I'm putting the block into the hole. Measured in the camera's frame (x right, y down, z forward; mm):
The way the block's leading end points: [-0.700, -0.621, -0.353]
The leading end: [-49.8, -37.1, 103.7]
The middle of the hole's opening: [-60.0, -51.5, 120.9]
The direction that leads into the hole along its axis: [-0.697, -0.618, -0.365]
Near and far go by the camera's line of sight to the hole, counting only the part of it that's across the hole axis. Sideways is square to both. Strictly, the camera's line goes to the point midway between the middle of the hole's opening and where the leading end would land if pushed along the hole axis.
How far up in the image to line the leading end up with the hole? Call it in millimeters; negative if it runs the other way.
4.6
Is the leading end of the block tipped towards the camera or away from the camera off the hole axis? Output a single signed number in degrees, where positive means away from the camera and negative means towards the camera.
0.7
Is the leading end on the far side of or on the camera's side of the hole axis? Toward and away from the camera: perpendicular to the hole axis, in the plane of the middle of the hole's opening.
camera's side
